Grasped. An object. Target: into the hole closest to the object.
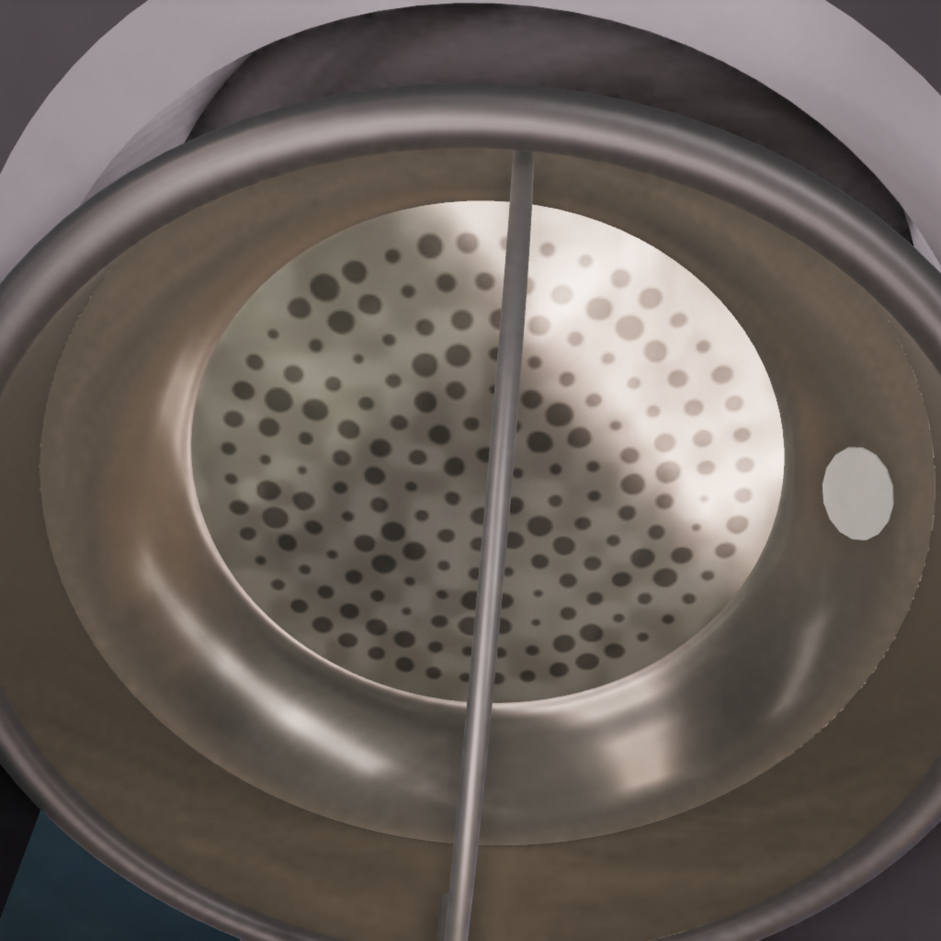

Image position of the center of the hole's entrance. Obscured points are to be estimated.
(482, 506)

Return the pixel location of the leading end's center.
(484, 480)

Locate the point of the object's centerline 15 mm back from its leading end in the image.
(473, 656)

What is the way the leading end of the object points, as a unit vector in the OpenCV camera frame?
[0.04, -0.54, 0.84]

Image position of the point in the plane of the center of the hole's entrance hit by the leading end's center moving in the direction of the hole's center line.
(489, 460)

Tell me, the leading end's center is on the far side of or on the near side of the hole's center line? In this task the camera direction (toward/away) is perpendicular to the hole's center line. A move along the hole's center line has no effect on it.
near side

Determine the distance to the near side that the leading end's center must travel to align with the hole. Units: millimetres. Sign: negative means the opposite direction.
-3.3

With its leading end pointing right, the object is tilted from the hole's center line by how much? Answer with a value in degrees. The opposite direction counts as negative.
-6
